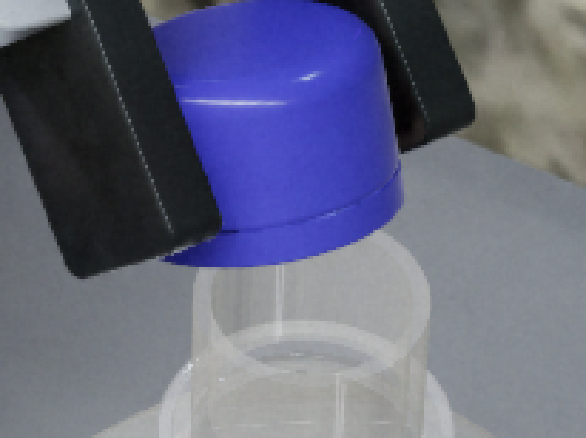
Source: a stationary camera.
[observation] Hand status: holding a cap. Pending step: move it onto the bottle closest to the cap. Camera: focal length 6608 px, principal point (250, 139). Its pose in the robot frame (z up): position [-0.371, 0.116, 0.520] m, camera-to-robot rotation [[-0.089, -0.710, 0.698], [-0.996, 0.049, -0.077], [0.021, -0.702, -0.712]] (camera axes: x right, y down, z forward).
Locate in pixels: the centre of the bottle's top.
(311, 298)

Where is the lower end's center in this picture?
(265, 213)

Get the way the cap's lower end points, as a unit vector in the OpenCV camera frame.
[0.13, 0.92, 0.36]

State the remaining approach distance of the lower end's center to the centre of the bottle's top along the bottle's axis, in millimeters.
7.8 mm

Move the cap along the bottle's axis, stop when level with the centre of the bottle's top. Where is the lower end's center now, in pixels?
(263, 264)

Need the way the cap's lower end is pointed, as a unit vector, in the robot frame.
[-0.42, -0.11, -0.90]

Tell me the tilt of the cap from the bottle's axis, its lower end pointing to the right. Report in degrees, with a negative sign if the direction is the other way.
+9

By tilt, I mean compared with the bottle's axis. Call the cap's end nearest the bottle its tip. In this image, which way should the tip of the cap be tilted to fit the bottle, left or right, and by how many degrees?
Left, 9 degrees

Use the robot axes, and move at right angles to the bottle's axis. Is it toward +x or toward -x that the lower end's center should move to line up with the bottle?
-x

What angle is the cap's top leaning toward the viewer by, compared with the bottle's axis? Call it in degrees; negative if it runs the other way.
-24

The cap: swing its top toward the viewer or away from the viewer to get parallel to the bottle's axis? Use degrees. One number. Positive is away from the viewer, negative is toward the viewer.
-24

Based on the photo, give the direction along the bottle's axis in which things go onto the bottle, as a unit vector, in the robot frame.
[0.00, 0.00, -1.00]

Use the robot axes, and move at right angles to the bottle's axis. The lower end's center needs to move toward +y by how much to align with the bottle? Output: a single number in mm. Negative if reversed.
-4.6

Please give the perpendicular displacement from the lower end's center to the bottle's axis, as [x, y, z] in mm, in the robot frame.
[-5.3, -4.6, 0.0]

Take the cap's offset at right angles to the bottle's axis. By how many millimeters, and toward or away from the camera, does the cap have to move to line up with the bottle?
4.7 mm toward the camera.

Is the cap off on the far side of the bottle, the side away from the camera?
Yes
